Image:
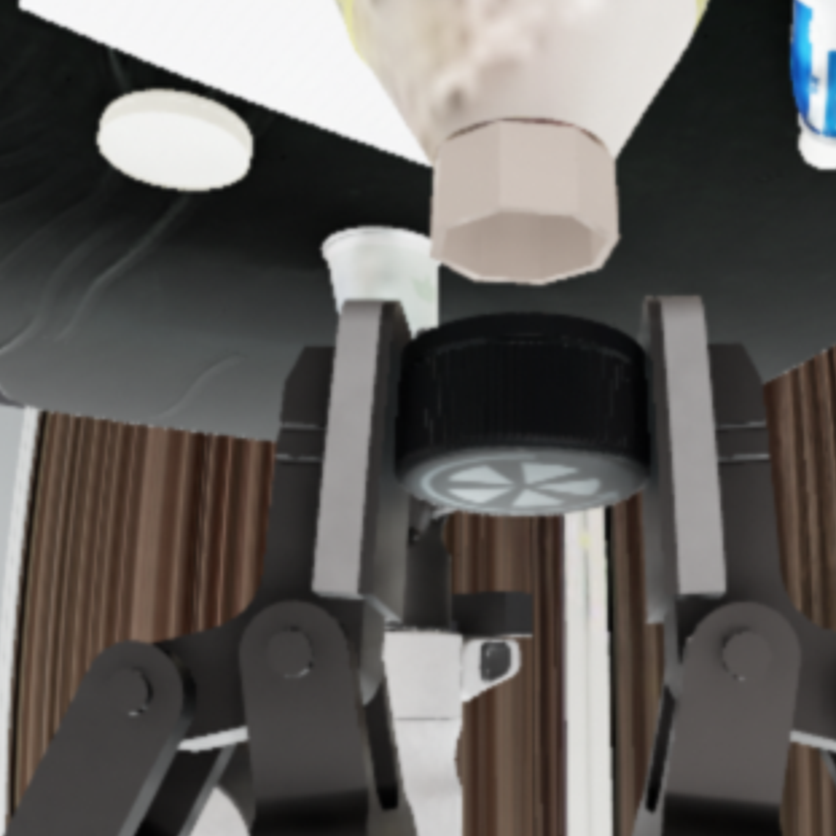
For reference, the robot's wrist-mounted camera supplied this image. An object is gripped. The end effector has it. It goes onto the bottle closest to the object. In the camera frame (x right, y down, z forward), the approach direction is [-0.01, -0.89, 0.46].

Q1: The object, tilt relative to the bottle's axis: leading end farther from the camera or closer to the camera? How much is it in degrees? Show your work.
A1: If it were straight, the object would be seen about 73° from end-on
It's seen about 67° from end-on
Its tail end leans 73 - 67 = 6° closer to the camera, so its leading end points farther from the camera
Answer: Farther, 6°
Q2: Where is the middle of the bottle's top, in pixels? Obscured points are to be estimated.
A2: (522, 248)
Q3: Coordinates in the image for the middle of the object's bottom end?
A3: (523, 366)
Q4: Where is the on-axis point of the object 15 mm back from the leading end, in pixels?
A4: (523, 477)
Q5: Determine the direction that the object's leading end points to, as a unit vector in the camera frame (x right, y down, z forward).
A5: [0.00, -0.83, 0.55]
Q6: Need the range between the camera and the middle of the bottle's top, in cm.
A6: 13.3 cm
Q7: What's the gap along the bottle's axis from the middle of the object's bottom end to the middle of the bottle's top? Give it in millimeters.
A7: 16.4 mm
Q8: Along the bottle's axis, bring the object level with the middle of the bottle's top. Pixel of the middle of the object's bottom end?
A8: (522, 249)
